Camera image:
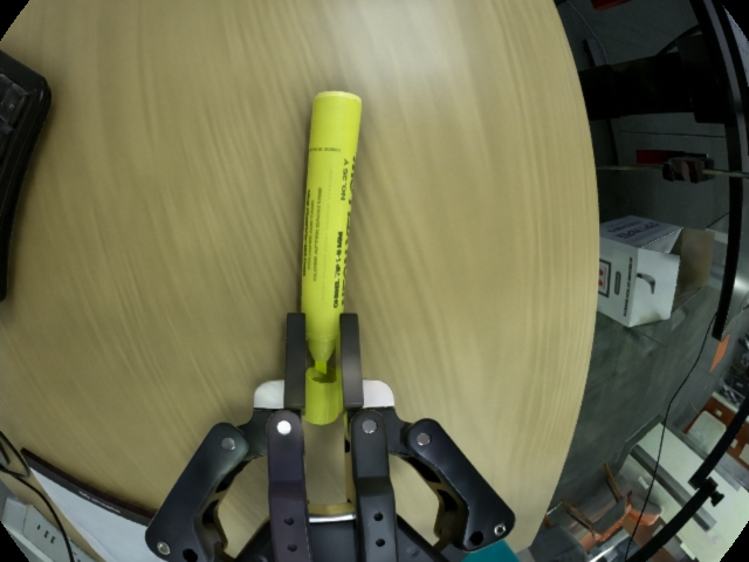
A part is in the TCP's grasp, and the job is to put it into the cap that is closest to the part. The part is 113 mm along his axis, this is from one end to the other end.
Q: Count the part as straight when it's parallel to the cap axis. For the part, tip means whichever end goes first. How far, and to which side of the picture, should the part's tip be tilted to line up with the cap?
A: 4° to the left
